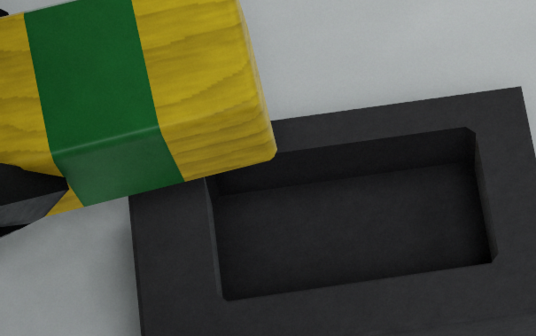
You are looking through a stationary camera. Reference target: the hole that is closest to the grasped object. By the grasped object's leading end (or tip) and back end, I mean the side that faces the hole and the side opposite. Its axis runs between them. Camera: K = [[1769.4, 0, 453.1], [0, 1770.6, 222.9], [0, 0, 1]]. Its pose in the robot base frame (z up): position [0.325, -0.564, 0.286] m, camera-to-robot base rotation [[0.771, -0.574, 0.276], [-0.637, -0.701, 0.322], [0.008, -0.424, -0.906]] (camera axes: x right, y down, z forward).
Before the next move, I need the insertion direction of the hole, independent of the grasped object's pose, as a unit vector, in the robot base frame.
[0.00, 0.00, -1.00]
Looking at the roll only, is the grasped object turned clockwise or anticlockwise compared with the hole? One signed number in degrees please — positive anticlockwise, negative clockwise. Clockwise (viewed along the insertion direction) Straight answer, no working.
5
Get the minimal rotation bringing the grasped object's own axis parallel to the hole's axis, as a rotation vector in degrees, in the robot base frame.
[-3, 6, 0]
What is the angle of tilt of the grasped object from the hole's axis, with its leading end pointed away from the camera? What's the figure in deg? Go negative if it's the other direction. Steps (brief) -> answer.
Leading end at (121, 125)
20 mm back along its center line: (93, 73)
If it were straight, that would be at (99, 61)
The difference has a component of 10.2 px nearer to the camera
At about 5.83 px/mm, that's 10.2 / 5.83 = 1.7 mm
Its back end leans asin(1.7 / 20) = 5° that way, so its leading end points further from the camera
So: 5
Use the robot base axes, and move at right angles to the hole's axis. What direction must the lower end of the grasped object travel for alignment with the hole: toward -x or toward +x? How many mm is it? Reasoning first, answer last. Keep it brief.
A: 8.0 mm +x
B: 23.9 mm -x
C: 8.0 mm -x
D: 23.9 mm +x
Move to the right ≈ 32.9 mm, along [0.90, -0.43, 0.00]
Move further from the camera ≈ -13.3 mm, along [0.43, 0.90, 0.00]
x: 32.9 × 0.9 + -13.3 × 0.43 = 23.9 mm
So: D
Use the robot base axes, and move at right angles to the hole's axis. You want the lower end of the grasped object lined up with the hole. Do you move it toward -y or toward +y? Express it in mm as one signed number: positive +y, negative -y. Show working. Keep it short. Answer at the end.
Move to the right ≈ 32.9 mm, along [0.90, -0.43, 0.00]
Move further from the camera ≈ -13.3 mm, along [0.43, 0.90, 0.00]
y: 32.9 × -0.43 + -13.3 × 0.9 = -26.1 mm
So: -26.1
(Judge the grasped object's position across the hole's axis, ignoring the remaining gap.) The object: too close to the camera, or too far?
Too far
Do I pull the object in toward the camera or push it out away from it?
Pull it in toward the camera, 13.3 mm.
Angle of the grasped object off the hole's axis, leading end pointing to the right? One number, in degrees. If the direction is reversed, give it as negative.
4
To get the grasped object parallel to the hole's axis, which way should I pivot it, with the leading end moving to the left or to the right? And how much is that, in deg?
4° left
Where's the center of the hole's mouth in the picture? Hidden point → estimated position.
(349, 211)
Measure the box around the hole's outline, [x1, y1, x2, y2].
[202, 125, 500, 302]
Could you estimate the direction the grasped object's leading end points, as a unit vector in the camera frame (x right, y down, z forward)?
[0.03, 0.33, 0.94]
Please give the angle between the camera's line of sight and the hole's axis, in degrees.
26
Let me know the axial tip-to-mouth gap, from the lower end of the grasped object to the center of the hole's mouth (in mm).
21.1
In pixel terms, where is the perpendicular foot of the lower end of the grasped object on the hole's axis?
(343, 154)
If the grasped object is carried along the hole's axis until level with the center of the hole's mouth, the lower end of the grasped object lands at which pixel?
(141, 184)
